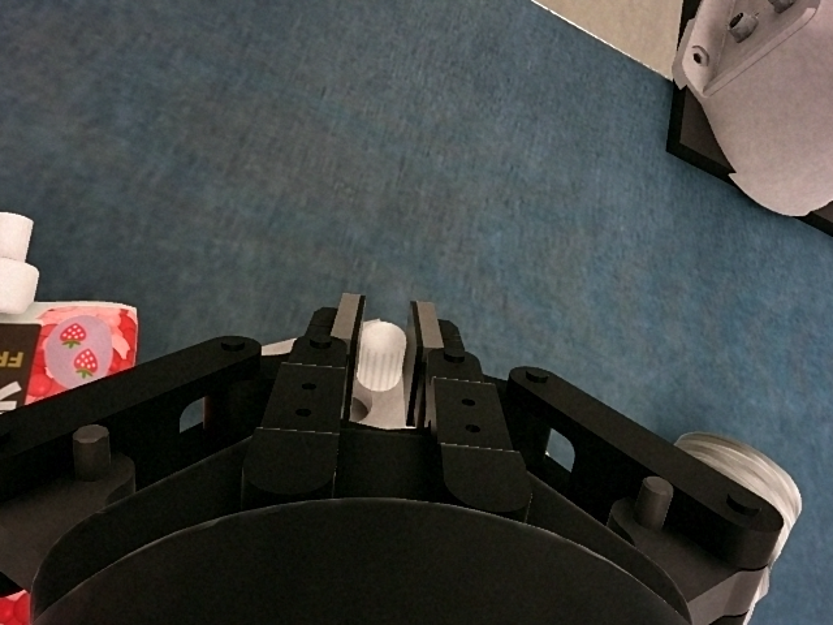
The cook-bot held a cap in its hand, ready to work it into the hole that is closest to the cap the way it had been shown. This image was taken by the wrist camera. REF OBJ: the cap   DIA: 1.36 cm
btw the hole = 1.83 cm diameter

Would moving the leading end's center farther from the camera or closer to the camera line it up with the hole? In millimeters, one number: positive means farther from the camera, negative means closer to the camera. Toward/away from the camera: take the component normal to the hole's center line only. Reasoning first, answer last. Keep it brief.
Leading end at (377,376), hole at (345,400)
Gap along the axis ≈ 19.0 mm
Pushed straight in, it lands at (372,407)
Its miss has a component of 3.4 px closer to the camera
Scale that way ≈ 2.58 px/mm
Offset = 3.4 / 2.58 = 1.3 mm
Answer: 1.3
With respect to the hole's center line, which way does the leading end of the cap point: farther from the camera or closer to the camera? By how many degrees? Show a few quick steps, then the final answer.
If it were straight, the cap would be seen about 34° from end-on
It's seen about 41° from end-on
Its rear end leans 41 - 34 = 7° farther from the camera, so its leading end points closer to the camera
Answer: closer, 7 degrees
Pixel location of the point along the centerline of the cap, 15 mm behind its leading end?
(382,343)
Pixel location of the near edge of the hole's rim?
(341,425)
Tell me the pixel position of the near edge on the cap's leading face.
(375,393)
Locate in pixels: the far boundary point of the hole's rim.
(348,377)
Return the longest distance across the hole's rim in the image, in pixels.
55 px
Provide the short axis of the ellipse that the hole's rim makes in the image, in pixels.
47 px
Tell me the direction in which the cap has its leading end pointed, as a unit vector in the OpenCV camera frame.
[-0.14, 0.72, 0.68]
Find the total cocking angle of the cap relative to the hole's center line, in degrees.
7 degrees
